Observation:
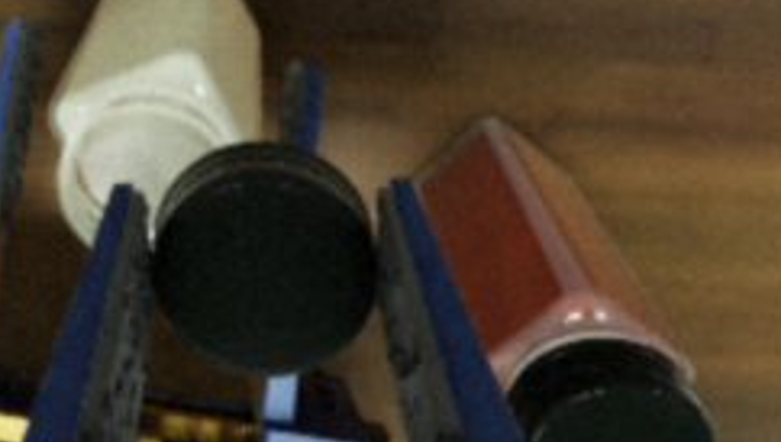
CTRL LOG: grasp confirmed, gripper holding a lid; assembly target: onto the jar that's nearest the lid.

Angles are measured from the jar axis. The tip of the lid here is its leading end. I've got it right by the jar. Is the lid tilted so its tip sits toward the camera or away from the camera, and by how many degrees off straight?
Tip away from the camera, 7°

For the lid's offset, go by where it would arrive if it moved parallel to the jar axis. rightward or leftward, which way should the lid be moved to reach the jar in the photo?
leftward

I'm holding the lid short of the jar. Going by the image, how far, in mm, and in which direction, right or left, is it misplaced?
24.1 mm, right

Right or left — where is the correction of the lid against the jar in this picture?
Left
